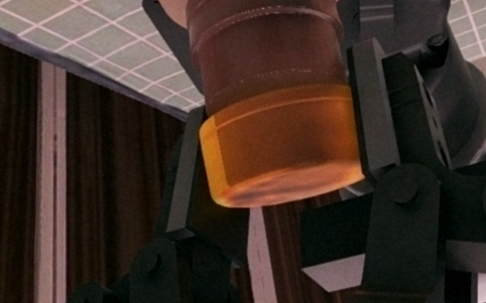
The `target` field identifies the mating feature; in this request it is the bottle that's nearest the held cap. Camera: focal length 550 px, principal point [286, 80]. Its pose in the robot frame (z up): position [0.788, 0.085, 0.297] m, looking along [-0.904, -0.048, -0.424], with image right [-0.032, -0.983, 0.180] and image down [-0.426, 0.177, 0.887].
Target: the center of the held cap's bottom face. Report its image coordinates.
[283, 118]
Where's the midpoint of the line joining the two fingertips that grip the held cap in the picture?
[295, 111]
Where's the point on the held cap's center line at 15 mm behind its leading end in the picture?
[297, 180]
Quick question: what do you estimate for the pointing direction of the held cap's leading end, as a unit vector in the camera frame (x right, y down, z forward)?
[-0.21, -0.91, 0.36]
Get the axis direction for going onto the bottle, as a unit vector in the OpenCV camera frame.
[-0.18, -0.89, 0.42]
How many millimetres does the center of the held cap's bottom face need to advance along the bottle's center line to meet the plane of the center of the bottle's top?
3.8 mm
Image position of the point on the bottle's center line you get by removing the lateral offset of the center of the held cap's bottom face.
[281, 118]
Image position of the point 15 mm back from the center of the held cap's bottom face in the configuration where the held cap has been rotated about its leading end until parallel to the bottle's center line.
[295, 179]
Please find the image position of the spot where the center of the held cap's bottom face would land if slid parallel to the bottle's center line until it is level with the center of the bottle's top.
[280, 103]
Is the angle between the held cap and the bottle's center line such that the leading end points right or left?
left
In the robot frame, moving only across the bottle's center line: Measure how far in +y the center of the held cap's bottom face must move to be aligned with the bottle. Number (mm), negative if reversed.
0.5
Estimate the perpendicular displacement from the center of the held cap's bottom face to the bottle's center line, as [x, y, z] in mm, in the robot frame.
[0.0, 0.5, 0.0]
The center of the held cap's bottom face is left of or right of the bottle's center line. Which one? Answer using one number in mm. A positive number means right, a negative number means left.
0.5
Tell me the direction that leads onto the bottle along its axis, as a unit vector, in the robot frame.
[0.00, 0.00, -1.00]
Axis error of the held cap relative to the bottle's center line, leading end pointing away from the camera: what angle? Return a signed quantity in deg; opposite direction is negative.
-4
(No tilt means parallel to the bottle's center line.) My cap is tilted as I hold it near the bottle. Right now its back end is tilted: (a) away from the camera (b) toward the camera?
a
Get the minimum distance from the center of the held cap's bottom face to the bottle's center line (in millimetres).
0.5 mm
